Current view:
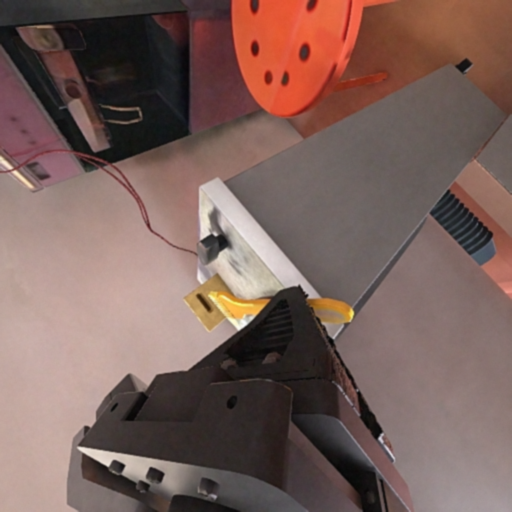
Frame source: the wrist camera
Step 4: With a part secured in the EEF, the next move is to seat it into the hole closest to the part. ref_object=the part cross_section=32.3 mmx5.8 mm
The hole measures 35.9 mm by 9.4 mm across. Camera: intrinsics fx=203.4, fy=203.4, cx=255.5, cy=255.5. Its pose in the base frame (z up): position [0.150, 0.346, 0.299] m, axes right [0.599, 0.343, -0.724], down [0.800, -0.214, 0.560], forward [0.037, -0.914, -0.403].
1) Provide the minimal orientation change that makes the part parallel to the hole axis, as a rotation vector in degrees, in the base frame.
[16, 0, 15]
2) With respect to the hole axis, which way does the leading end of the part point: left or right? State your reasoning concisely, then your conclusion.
Leading end at (219, 304)
50 mm back along its center line: (253, 306)
If it were straight, that would be at (231, 305)
The difference has a component of 22.9 px right
At about 1.26 px/mm, that's 22.9 / 1.26 = 18.2 mm
Its tail end leans asin(18.2 / 50) = 21° that way, so its leading end points left
So: Left
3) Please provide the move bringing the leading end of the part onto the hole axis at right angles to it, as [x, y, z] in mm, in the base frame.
[-1.8, 0.0, -2.1]
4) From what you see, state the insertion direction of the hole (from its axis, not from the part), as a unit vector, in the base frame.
[0.00, -1.00, 0.00]
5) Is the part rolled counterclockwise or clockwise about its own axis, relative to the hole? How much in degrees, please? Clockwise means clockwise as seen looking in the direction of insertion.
Counterclockwise, 6 deg
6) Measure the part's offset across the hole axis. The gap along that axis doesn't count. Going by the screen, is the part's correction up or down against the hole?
The correction is up on the screen.
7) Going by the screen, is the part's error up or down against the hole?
The error is down on the screen.
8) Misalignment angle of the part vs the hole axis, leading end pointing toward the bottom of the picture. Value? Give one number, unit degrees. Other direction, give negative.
-1
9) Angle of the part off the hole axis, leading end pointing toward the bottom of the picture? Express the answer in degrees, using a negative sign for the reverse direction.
-1
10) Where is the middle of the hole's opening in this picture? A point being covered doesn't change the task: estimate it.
(205, 302)
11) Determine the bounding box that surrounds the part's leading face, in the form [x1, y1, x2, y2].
[207, 291, 230, 318]
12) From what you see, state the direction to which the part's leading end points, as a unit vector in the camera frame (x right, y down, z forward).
[-0.66, 0.15, 0.74]
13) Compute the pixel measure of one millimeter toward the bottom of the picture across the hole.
0.7
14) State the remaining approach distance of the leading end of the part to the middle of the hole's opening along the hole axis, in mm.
Unclear when looking along the axis: about 105 to 140 mm. A look from the side would help.
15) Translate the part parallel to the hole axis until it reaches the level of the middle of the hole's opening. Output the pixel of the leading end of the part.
(204, 304)
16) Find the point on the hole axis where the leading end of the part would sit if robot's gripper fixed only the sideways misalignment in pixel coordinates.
(220, 302)
